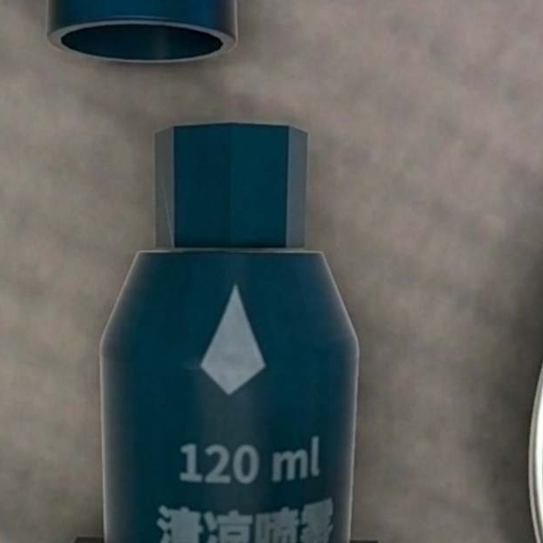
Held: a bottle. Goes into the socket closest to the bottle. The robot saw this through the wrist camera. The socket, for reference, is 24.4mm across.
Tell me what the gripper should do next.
Shift the bottle 13.8 mm left and 2.8 mm away from the camera. Then push it straight in.
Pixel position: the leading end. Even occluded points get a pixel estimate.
(230, 133)
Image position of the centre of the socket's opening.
(142, 43)
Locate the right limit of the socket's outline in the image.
(223, 44)
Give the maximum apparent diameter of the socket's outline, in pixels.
160 px
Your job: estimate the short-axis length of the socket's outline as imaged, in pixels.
36 px
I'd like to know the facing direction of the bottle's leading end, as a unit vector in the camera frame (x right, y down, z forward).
[0.00, -0.97, -0.24]
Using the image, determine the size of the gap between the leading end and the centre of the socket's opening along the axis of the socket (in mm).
13.1 mm
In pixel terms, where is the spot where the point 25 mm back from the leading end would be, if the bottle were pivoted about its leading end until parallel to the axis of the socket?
(227, 296)
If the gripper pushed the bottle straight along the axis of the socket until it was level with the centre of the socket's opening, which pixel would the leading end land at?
(232, 40)
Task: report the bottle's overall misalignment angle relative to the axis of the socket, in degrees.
1°
